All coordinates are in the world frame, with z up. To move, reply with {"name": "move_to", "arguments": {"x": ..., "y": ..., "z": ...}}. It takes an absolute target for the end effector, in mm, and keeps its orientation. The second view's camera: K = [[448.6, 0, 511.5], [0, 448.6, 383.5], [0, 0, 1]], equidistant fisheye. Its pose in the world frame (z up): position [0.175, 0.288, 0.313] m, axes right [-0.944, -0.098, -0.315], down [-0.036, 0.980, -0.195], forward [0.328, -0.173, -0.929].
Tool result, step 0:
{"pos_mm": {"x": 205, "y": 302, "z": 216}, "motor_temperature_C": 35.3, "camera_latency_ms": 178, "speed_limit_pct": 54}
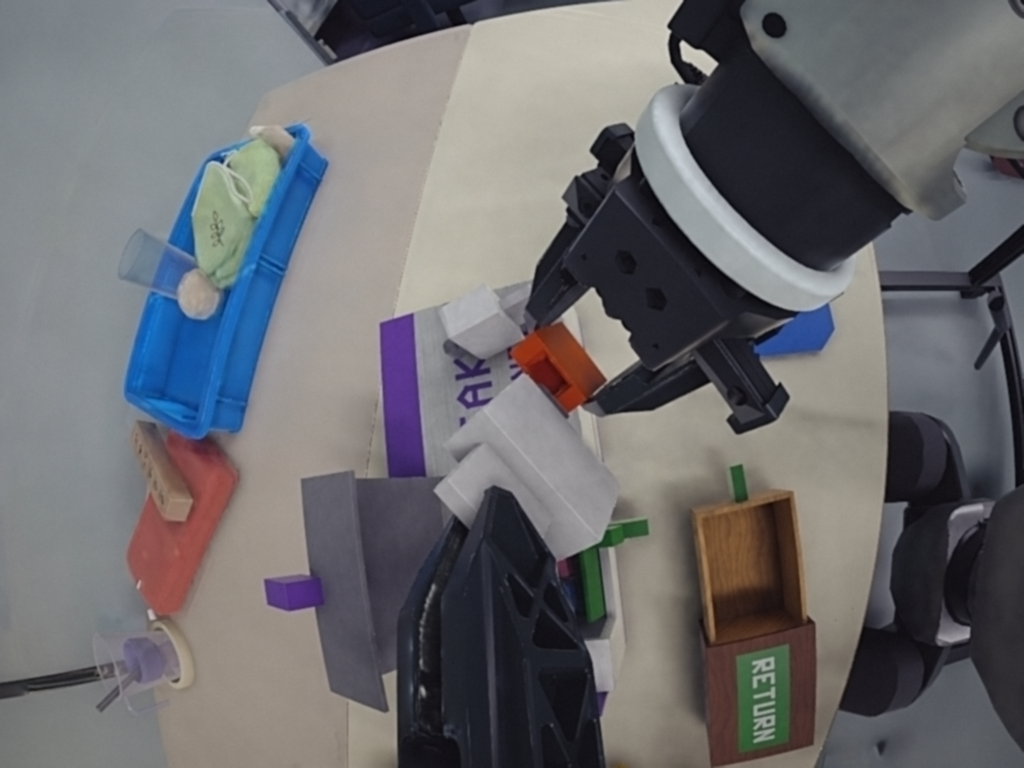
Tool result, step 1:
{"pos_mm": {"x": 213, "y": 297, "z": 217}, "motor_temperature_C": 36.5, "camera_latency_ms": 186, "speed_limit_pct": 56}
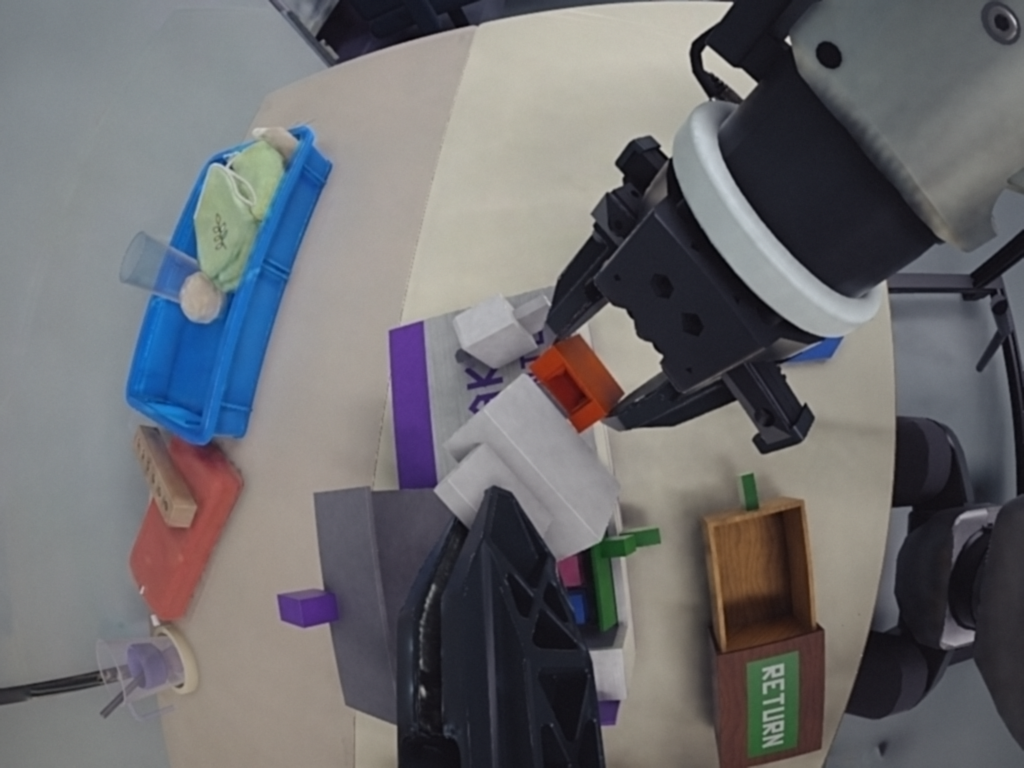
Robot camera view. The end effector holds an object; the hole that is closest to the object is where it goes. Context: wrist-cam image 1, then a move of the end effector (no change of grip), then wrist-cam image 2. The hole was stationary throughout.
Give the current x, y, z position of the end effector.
{"x": 213, "y": 297, "z": 217}
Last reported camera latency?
186 ms
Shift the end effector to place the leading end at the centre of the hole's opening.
{"name": "move_to", "arguments": {"x": 212, "y": 289, "z": 197}}
